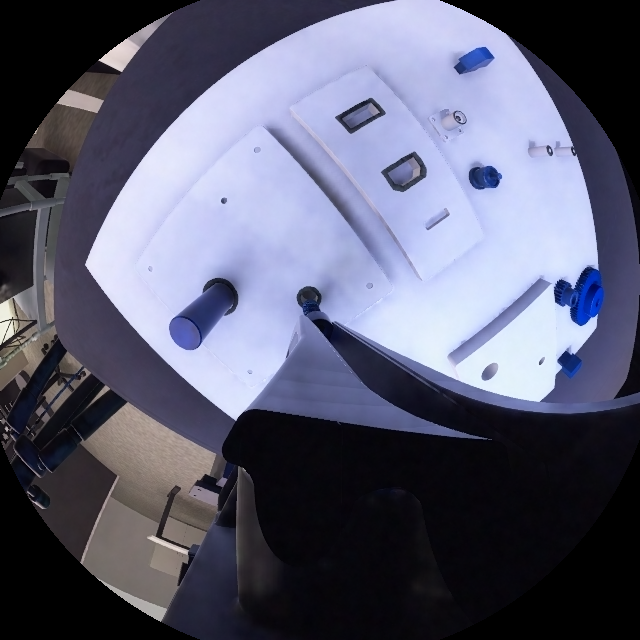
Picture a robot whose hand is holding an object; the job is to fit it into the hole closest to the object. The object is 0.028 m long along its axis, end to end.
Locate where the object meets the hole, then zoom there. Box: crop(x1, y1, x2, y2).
crop(270, 250, 370, 350)
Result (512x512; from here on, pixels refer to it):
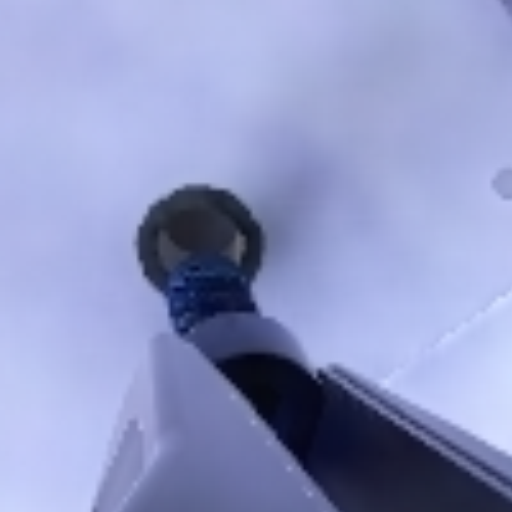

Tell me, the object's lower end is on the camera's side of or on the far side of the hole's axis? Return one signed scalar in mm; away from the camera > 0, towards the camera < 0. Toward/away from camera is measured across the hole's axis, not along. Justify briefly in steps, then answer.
Leading end at (205, 287), hole at (199, 248)
Gap along the axis ≈ 6.2 mm
Pushed straight in, it lands at (206, 265)
Its miss has a component of 16.6 px away from the camera
Scale that way ≈ 9.12 px/mm
Offset = 16.6 / 9.12 = 1.8 mm
So: 1.8

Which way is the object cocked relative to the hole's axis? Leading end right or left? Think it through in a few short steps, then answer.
Leading end at (205, 287)
20 mm back along its center line: (235, 379)
If it were straight, that would be at (200, 378)
The difference has a component of 35.1 px right
At about 12.03 px/mm, that's 35.1 / 12.03 = 2.9 mm
Its tail end leans asin(2.9 / 20) = 8° that way, so its leading end points left
So: Left

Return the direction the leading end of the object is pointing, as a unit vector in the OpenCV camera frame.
[-0.16, -0.43, 0.89]

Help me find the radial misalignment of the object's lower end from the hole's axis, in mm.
2.0 mm
